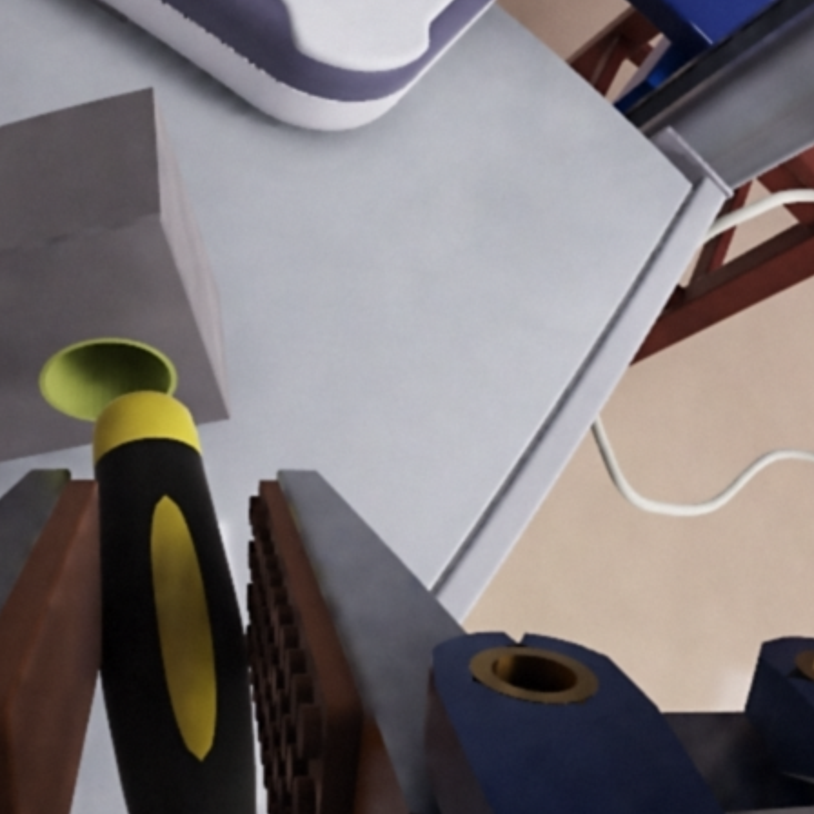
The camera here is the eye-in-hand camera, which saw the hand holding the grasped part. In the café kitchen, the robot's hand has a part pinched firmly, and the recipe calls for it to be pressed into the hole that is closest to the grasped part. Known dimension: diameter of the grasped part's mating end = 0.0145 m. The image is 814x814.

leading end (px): (140, 409)
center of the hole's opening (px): (108, 382)
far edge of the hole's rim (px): (109, 418)
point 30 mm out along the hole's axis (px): (111, 574)
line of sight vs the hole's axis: 52 deg
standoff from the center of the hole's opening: 9.1 mm
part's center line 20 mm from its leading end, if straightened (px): (145, 545)
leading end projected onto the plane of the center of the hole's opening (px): (138, 355)
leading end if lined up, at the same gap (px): (109, 435)
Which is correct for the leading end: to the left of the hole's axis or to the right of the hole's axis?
right
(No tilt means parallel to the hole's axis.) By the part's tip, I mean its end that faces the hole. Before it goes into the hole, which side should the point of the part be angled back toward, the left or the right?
It should be angled back toward the right.
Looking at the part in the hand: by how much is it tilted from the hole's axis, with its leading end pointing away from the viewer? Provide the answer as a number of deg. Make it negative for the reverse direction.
1
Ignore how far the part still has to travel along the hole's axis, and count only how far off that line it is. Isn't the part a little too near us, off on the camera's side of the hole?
Yes
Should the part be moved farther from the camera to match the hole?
Yes
